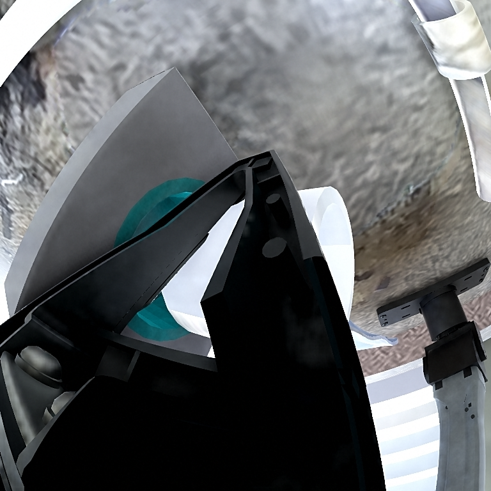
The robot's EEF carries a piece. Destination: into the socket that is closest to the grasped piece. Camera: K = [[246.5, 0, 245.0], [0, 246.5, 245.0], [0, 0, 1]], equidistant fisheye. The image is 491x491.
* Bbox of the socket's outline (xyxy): [124, 191, 229, 329]
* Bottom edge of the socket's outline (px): [165, 329]
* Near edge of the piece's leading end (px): [161, 254]
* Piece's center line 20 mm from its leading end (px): [263, 273]
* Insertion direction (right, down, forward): [-0.83, -0.18, 0.53]
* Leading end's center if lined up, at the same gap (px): [197, 267]
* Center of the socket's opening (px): [186, 263]
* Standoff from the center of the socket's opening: 5.2 mm
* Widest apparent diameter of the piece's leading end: 129 px
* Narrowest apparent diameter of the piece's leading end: 91 px
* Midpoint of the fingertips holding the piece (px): [283, 222]

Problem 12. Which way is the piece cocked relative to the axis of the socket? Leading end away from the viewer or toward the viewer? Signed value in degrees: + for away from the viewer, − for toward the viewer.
7

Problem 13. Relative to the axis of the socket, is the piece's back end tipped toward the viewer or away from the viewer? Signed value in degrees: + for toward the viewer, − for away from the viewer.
7

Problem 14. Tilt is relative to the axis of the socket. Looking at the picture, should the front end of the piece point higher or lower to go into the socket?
higher
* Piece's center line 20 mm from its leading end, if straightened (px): [264, 287]
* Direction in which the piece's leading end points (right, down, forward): [-0.81, 0.03, 0.59]
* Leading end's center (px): [213, 270]

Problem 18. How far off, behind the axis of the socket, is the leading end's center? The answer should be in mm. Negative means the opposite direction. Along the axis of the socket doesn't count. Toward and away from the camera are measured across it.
8.4

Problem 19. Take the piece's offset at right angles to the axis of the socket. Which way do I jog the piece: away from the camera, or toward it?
toward
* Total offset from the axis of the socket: 8.4 mm
